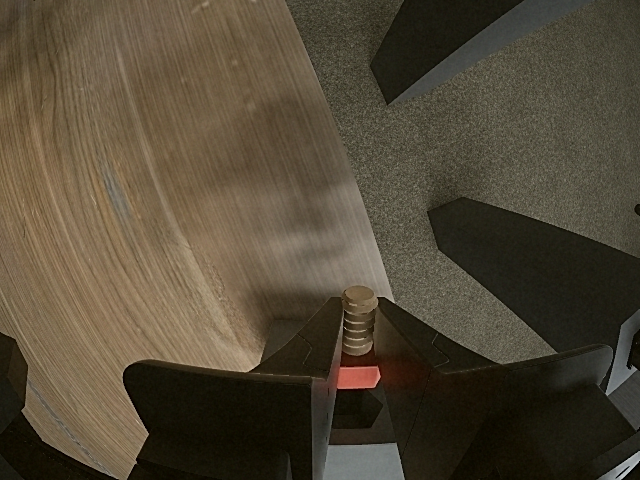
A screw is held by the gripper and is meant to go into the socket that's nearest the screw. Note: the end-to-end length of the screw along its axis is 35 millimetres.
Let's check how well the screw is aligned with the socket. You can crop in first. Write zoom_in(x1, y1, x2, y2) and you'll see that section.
zoom_in(240, 220, 470, 450)
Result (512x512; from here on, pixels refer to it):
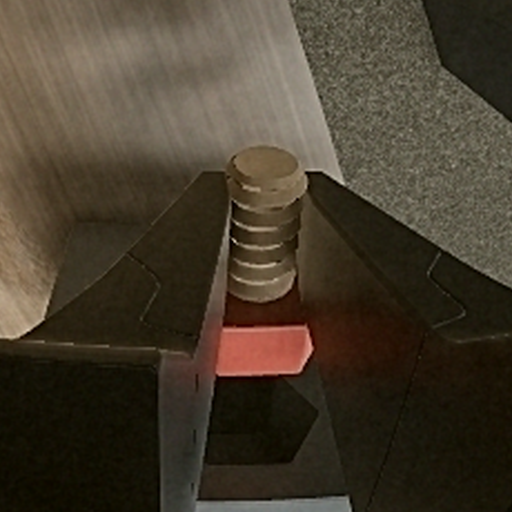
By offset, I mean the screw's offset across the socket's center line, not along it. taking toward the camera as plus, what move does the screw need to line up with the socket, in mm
-2.2 mm
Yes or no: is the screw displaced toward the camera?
Yes
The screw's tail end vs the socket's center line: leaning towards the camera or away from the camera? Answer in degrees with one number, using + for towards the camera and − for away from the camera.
7.2
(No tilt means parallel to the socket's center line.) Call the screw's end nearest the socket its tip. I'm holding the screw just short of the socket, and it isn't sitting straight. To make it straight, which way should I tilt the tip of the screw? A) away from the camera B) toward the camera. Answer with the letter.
B
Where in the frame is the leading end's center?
[252, 326]
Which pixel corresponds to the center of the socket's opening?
[244, 414]
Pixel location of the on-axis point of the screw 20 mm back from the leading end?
[261, 240]
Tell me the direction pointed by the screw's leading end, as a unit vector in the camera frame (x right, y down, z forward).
[-0.01, 0.93, 0.37]
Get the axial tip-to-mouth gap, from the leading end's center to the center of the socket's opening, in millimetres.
25.6
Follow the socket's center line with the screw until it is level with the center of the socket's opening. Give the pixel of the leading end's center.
[241, 422]
